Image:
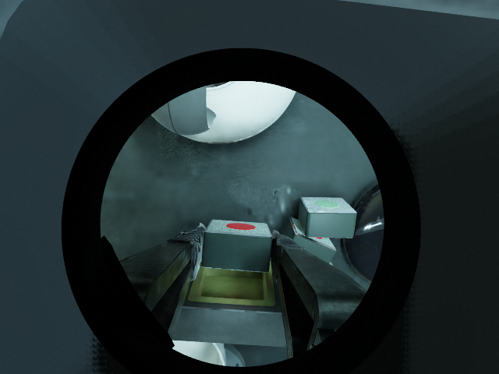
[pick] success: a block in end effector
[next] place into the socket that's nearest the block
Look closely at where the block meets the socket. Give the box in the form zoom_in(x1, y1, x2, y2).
zoom_in(150, 190, 300, 340)
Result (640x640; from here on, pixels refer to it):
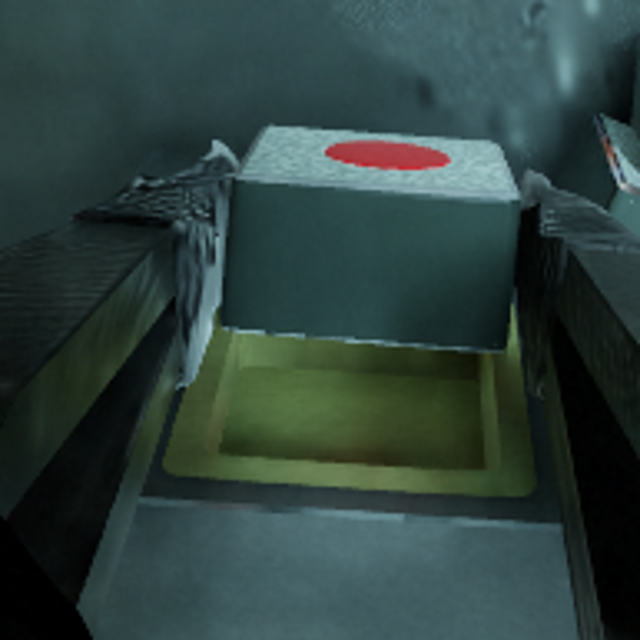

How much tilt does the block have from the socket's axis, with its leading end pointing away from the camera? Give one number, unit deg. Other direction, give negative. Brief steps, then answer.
If it were straight, the block would be seen about 58° from end-on
It's seen about 73° from end-on
Its tail end leans 73 - 58 = 15° away from the camera, so its leading end points toward the camera
Answer: -15

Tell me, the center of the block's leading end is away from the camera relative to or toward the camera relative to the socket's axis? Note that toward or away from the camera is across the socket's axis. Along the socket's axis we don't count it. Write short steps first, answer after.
Leading end at [367, 304], socket at [360, 373]
Gap along the axis ≈ 12.7 mm
Pushed straight in, it lands at [361, 380]
Its miss has a component of 6.9 px toward the camera
Scale that way ≈ 4.16 px/mm
Offset = 6.9 / 4.16 = 1.7 mm
Answer: toward

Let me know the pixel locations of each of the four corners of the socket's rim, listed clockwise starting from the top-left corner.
[243, 293], [487, 310], [506, 474], [199, 453]

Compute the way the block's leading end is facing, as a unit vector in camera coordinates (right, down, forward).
[-0.09, 1.00, 0.01]

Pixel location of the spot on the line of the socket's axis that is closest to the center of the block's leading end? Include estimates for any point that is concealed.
[367, 298]

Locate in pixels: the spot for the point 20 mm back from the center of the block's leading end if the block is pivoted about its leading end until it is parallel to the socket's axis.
[378, 177]

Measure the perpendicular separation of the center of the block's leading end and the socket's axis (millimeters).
1.7 mm
